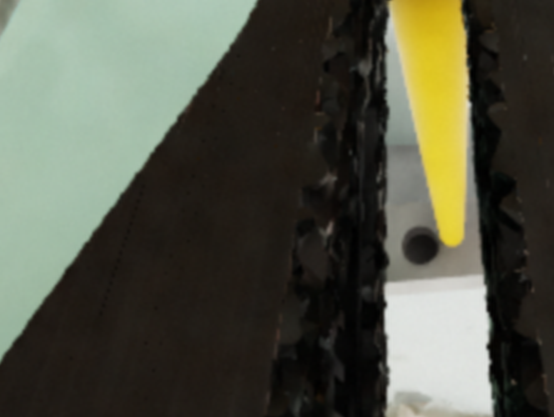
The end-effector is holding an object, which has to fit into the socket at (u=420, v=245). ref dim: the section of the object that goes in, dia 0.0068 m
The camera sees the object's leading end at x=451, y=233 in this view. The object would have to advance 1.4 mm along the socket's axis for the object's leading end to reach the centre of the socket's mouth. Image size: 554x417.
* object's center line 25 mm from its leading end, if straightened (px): x=451, y=217
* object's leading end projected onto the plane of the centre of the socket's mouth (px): x=451, y=234
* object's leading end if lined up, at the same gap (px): x=420, y=244
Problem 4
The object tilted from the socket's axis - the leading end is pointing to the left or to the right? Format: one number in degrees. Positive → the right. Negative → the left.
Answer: 1
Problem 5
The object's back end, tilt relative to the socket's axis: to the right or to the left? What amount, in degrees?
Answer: left, 1°
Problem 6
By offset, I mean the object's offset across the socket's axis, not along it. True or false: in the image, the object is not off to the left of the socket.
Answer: True
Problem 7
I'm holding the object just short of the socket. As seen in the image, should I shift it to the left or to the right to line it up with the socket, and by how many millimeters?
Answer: To the left, 8.1 mm
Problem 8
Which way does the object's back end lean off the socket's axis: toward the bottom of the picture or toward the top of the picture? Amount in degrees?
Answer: up, 6°
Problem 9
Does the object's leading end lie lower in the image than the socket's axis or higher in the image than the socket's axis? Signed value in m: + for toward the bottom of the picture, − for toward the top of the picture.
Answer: -0.0027
